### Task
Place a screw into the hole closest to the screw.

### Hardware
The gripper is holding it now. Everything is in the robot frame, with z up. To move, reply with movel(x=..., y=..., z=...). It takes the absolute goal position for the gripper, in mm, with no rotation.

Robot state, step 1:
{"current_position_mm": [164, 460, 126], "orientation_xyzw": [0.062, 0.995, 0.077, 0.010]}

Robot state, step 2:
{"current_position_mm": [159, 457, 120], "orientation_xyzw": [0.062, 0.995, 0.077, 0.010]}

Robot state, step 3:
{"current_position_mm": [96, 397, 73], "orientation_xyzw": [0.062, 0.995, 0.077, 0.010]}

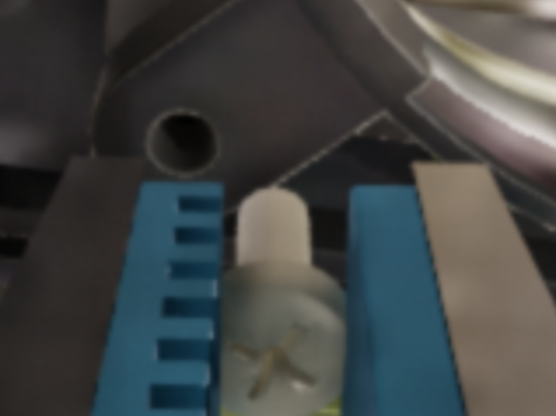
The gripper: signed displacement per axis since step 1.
[-68, -63, -53]
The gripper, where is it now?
[96, 397, 73]
